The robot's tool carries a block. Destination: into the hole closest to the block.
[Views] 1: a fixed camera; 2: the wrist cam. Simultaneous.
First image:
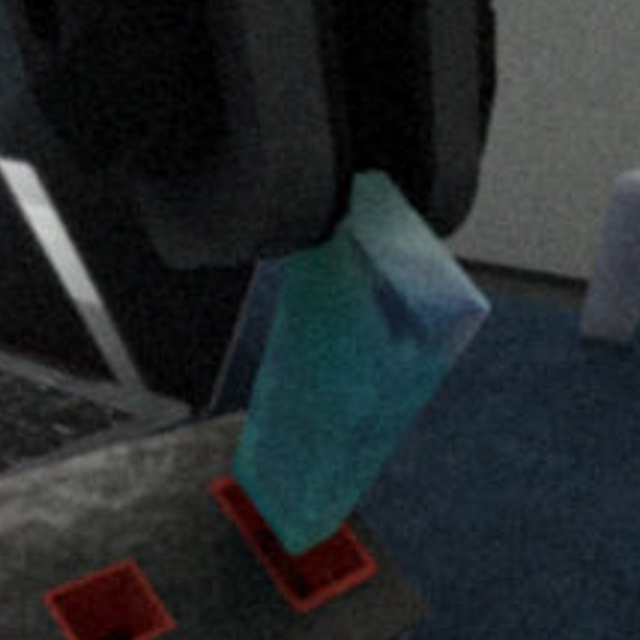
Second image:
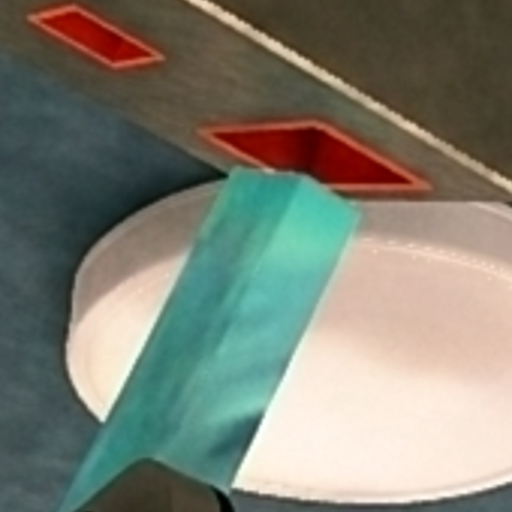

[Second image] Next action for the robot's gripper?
Tilt the block's rear end 6° to the right and 3° nearer to the camera, pivoting on its leading end. Turn it 3° clockwise, as seen from its rear end. Move the block 3 mm further from the camera. Then push it straight in.
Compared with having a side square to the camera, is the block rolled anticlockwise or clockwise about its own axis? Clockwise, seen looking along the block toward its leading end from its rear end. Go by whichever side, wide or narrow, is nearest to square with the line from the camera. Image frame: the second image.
clockwise
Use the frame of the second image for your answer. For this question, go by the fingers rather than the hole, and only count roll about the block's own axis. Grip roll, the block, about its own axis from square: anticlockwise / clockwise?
anticlockwise
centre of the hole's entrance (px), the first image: (295, 527)
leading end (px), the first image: (283, 503)
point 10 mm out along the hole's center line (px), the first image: (313, 486)
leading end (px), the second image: (296, 186)
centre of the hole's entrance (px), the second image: (308, 157)
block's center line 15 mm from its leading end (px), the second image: (226, 328)
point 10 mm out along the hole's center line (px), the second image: (274, 252)
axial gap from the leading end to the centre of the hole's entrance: 4 mm
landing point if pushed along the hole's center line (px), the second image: (309, 150)
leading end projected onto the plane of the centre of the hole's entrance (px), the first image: (277, 519)
